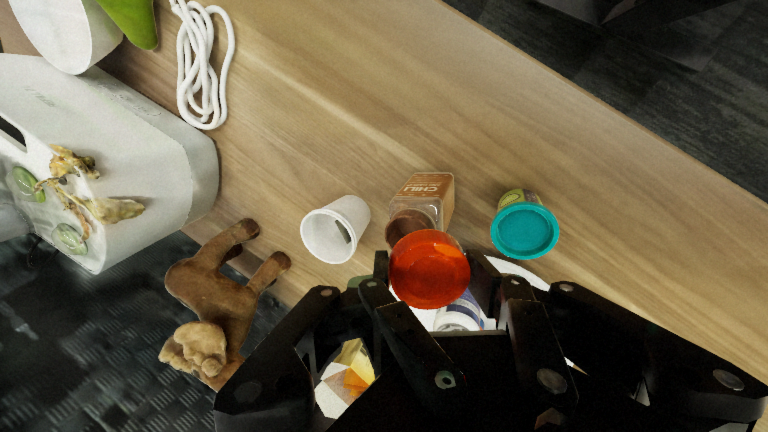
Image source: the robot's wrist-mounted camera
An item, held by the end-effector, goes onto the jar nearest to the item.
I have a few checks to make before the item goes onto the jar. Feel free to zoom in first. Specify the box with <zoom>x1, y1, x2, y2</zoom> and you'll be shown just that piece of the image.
<zoom>360, 180, 550, 370</zoom>
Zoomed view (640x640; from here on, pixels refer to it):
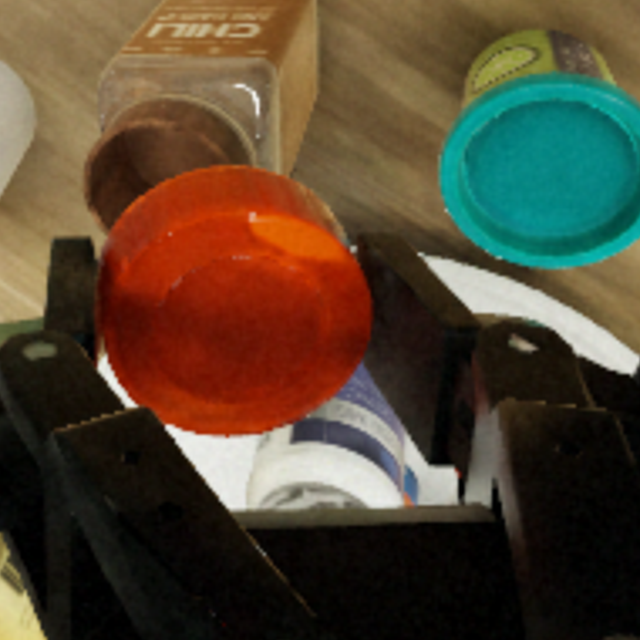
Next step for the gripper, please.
Swing the item's back end 19 degrees left and 11 degrees to the far side, pivoting on its leading end. Move the item 0.0177 m left and 0.0166 m to the far side. Then push it straight on.
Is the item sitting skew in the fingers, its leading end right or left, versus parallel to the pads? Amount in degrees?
0 degrees
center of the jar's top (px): [160, 195]
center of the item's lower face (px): [222, 280]
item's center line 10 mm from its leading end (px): [233, 313]
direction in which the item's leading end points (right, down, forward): [-0.04, -0.38, 0.92]
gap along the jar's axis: 0.0416 m
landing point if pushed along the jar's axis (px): [263, 170]
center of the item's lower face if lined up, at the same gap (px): [101, 303]
